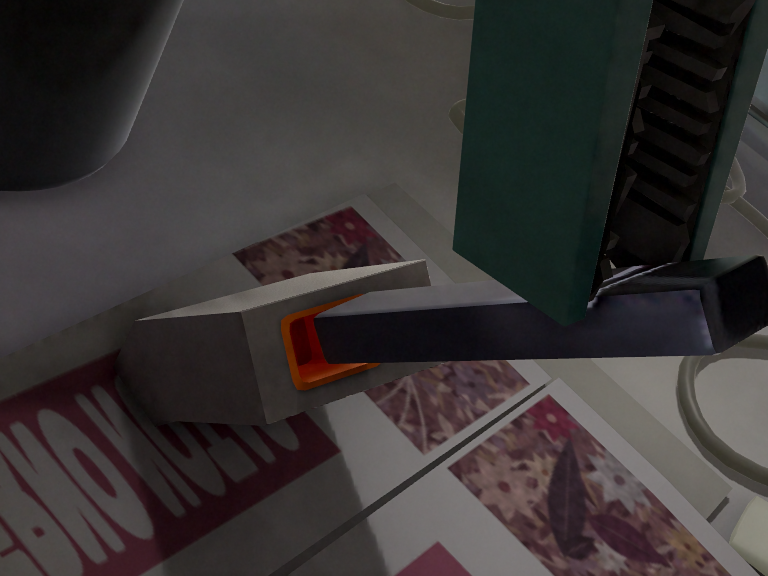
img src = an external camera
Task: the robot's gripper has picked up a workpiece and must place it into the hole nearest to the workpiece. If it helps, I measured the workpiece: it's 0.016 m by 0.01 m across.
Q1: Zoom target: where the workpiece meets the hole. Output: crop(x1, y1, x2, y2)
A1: crop(180, 130, 540, 490)
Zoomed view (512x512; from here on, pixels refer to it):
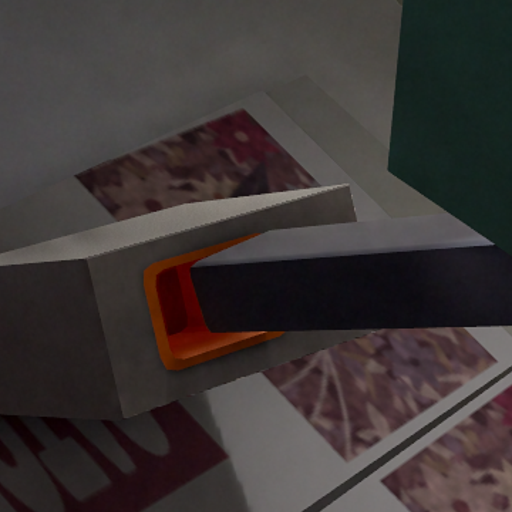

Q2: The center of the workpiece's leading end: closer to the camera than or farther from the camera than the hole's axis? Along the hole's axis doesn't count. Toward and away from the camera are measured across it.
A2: Farther

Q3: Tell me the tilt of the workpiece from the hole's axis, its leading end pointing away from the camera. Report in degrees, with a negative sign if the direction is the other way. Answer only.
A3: -1

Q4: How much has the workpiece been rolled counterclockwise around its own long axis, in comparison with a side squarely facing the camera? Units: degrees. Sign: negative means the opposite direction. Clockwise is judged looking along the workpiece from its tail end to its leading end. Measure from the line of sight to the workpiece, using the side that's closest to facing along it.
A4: +17

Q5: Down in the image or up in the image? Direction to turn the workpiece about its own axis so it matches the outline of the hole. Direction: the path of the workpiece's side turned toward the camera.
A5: Up

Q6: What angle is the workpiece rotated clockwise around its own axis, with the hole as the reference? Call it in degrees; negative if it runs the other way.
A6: -5
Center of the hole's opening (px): (218, 300)
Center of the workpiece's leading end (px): (240, 281)
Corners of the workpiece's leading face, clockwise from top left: (183, 265), (274, 227), (295, 295), (205, 336)
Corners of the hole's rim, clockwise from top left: (152, 272), (261, 240), (280, 327), (173, 362)
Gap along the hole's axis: 3.1 mm
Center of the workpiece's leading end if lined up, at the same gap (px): (230, 299)
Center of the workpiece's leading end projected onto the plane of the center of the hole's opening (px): (227, 281)
